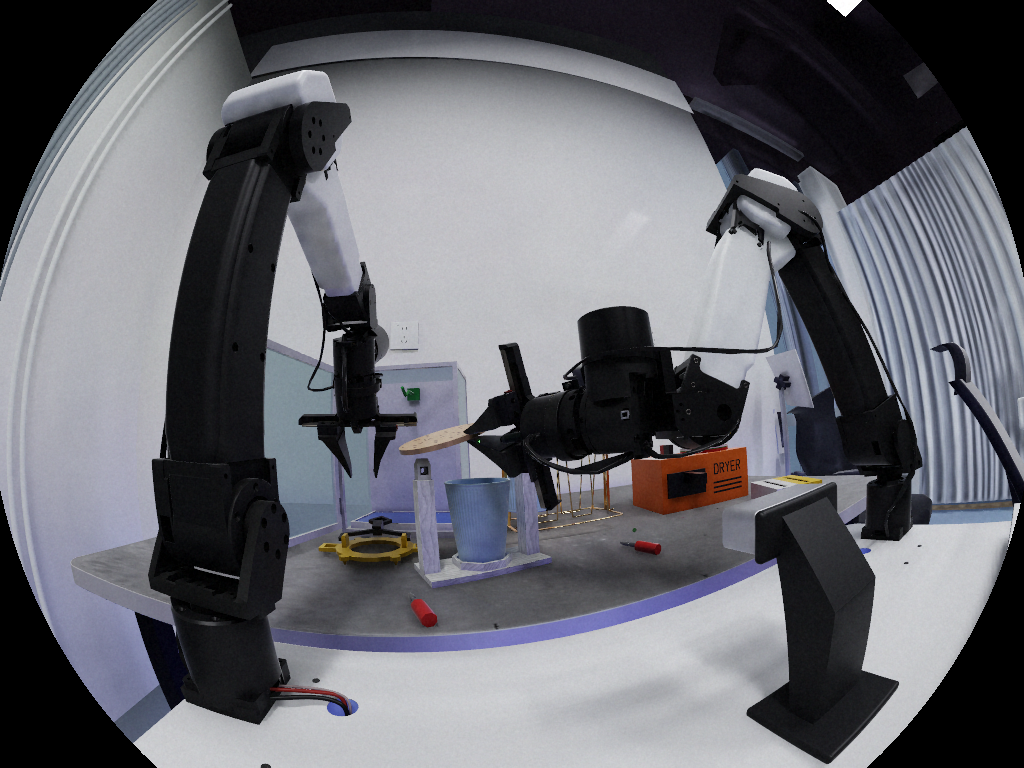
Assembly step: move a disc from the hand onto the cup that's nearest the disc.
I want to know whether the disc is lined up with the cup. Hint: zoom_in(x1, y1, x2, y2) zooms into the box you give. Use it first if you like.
zoom_in(320, 280, 560, 520)
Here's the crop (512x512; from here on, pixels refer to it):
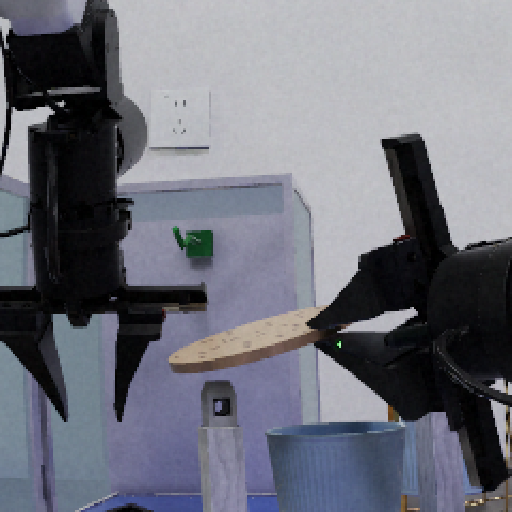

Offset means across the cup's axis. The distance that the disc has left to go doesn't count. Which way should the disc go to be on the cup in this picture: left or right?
right

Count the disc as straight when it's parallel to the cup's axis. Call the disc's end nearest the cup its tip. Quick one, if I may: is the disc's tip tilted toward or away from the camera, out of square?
Away

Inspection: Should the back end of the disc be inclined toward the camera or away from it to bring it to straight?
The back end should be inclined 11° away from the camera.
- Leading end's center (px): (264, 341)
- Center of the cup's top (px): (335, 427)
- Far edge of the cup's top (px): (332, 422)
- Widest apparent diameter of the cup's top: 142 px
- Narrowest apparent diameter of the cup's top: 13 px
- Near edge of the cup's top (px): (339, 434)
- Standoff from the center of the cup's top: 51.6 mm
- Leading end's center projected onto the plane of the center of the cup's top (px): (269, 432)
